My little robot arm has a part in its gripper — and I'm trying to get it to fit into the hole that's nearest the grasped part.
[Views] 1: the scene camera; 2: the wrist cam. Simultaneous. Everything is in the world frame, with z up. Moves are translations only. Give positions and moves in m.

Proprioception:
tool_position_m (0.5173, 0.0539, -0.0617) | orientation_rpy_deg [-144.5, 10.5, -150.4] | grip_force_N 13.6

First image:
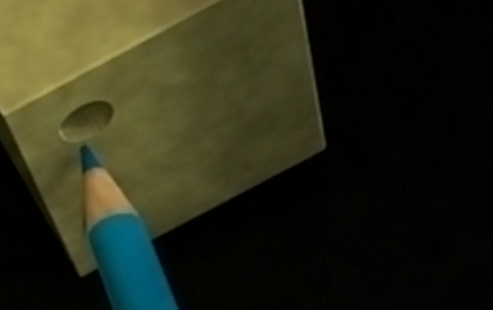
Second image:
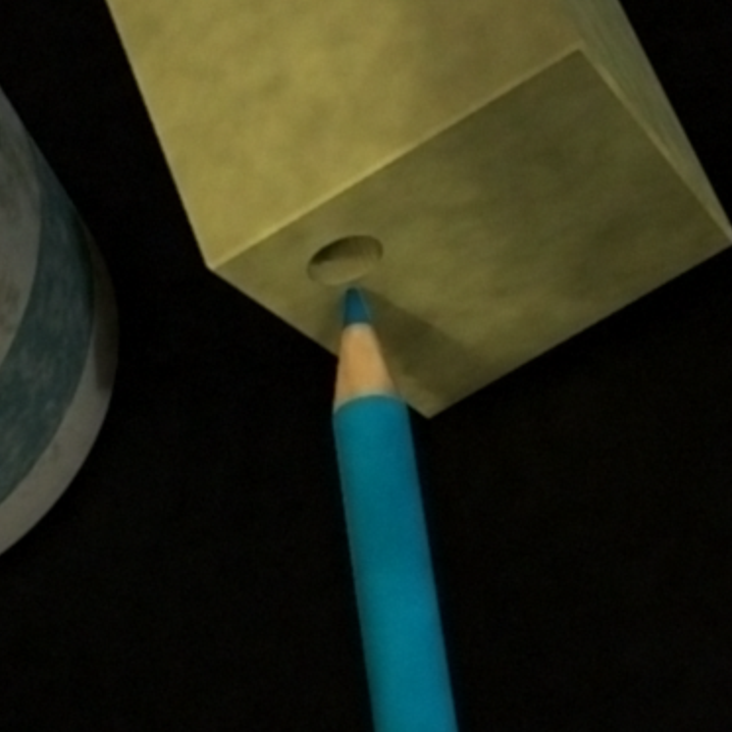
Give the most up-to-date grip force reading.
13.6 N

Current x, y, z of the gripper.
(0.5173, 0.0539, -0.0617)
